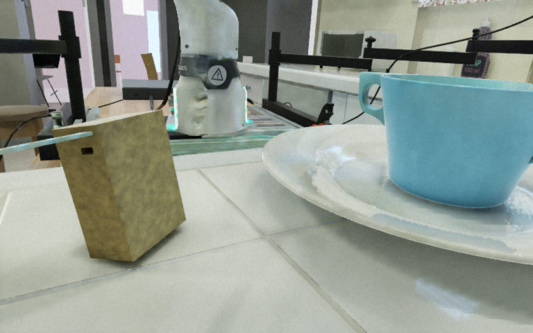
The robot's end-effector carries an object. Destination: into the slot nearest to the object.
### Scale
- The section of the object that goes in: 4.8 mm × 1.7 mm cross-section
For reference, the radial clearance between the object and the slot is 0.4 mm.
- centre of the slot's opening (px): [87, 151]
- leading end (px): [88, 133]
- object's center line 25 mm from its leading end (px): [15, 150]
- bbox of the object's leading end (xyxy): [83, 131, 93, 135]
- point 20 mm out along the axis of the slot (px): [34, 167]
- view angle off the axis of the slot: 49°
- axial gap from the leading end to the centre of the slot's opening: 2 mm
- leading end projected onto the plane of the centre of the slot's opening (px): [92, 132]

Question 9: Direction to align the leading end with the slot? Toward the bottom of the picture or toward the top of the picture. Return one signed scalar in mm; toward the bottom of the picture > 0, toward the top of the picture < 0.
6

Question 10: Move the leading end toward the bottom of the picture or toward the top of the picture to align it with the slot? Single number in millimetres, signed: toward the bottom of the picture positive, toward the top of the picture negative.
6

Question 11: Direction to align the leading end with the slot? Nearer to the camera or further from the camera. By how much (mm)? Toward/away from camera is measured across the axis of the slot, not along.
further, 6 mm

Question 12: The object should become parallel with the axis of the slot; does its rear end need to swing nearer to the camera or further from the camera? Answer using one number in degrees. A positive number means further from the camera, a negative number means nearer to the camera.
0

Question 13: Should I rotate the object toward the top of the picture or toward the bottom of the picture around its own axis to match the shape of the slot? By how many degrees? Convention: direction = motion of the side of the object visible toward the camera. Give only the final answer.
up, 1°
